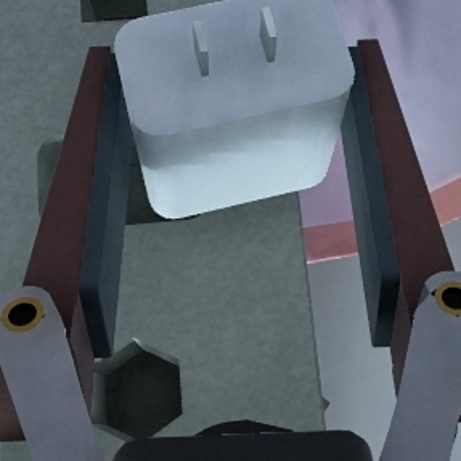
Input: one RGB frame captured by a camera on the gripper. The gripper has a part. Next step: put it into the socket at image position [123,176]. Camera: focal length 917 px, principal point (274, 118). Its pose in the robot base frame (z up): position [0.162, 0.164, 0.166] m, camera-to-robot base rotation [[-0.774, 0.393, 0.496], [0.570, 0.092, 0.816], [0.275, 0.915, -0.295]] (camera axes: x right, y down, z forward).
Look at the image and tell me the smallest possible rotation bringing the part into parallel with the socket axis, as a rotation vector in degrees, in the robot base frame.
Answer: [-4, 3, 1]

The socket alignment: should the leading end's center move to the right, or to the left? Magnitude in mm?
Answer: Left, 27.6 mm

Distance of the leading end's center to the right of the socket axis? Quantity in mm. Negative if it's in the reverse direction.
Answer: 27.6

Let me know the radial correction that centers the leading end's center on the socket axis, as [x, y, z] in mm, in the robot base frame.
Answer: [20.8, -17.2, -8.3]

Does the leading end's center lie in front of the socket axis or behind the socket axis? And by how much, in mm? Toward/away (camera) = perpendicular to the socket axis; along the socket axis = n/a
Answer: In front, 6.1 mm

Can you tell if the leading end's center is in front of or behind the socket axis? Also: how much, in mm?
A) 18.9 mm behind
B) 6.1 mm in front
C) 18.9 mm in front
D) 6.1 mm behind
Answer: B

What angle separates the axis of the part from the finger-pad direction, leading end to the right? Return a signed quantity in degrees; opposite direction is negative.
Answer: -2

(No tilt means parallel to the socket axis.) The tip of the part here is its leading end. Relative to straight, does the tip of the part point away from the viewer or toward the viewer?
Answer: toward

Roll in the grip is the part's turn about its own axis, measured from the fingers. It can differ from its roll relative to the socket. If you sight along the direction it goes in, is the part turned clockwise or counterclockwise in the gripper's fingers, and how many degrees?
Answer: Counterclockwise, 12 degrees

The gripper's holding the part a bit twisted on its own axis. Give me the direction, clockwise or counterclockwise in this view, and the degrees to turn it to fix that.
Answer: Clockwise, 12°

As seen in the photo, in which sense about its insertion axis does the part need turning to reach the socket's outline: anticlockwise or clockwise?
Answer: clockwise

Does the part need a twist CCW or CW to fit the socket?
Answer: It needs a 9° twist CW.

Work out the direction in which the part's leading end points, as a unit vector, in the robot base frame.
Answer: [0.65, 0.76, 0.09]
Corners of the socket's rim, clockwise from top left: (36, 136), (203, 123), (211, 217), (38, 233)
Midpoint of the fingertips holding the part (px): (235, 80)
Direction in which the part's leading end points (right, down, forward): [-0.05, 0.41, 0.91]
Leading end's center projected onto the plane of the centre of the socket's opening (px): (231, 180)
